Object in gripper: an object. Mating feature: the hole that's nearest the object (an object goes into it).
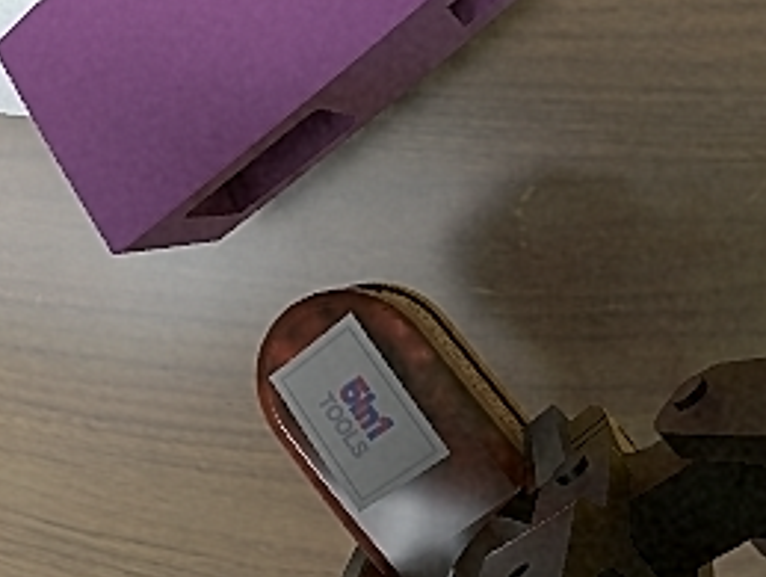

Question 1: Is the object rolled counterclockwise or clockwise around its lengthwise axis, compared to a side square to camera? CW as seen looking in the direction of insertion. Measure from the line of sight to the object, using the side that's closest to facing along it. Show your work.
Across its leading end, its midline runs from (283, 324) to (335, 281)
Square to the camera, that would run from (280, 324) to (337, 281)
So it's rolled about 18° counterclockwise
So: Counterclockwise
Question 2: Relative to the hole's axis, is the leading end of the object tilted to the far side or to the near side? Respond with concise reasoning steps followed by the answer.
If it were straight, the object would be seen about 85° from end-on
It's seen about 82° from end-on
Its tail end leans 85 - 82 = 3° to the near side, so its leading end points to the far side
So: Far side
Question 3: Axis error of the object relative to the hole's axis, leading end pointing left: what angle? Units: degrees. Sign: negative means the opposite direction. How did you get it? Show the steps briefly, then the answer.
Leading end at (309, 303)
50 mm back along its center line: (481, 514)
If it were straight, that would be at (467, 519)
The difference has a component of 15.0 px right
At about 5.66 px/mm, that's 15.0 / 5.66 = 2.7 mm
Its tail end leans asin(2.7 / 50) = 3° that way, so its leading end points left
So: 3
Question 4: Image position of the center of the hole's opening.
(275, 166)
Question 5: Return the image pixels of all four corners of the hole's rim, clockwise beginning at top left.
(178, 219), (316, 107), (362, 118), (242, 214)
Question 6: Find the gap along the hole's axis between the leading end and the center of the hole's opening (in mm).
27.3 mm
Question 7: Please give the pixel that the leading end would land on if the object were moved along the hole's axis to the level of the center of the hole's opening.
(226, 184)
